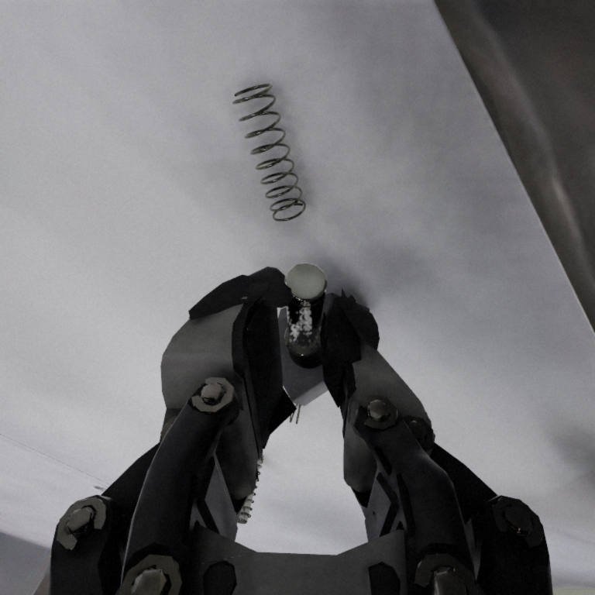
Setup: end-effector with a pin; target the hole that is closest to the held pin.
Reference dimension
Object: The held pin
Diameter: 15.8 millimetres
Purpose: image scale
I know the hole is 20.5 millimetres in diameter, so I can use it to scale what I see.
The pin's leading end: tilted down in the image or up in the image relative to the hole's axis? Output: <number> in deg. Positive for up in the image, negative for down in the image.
-0.3
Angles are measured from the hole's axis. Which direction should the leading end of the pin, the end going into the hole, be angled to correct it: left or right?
right
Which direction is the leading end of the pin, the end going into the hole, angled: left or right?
left
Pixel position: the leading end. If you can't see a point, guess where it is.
(303, 338)
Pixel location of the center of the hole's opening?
(309, 346)
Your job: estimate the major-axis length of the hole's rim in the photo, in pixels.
45
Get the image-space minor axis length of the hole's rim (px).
42
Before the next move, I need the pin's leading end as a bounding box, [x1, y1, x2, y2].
[284, 320, 321, 357]
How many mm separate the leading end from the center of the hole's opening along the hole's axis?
12.3 mm
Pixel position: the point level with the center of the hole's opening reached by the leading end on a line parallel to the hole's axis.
(310, 345)
